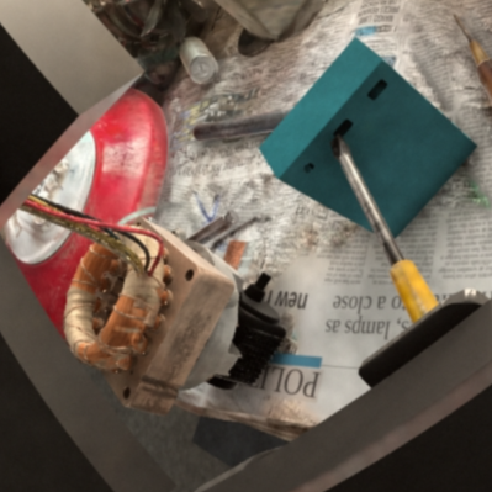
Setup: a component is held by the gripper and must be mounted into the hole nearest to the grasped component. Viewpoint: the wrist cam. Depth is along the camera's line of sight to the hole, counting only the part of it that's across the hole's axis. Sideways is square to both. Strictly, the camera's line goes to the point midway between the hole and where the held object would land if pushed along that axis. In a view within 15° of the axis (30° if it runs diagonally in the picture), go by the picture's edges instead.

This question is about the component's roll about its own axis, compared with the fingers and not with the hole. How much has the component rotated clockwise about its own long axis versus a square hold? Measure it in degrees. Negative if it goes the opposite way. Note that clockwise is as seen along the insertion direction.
-7
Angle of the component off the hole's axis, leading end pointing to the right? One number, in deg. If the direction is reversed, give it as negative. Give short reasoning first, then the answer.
Leading end at (334, 138)
50 mm back along its center line: (380, 219)
If it were straight, that would be at (396, 209)
The difference has a component of 18.3 px to the left
At about 2.91 px/mm, that's 18.3 / 2.91 = 6.3 mm
Its back end leans asin(6.3 / 50) = 7° that way, so its leading end points to the right
Answer: 7
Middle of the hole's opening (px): (342, 129)
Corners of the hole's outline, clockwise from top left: (346, 118), (354, 123), (339, 140), (331, 134)
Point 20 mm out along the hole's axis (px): (365, 154)
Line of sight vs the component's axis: 40 degrees
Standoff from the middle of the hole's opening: 1.9 mm
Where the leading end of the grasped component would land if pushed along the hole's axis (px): (332, 135)
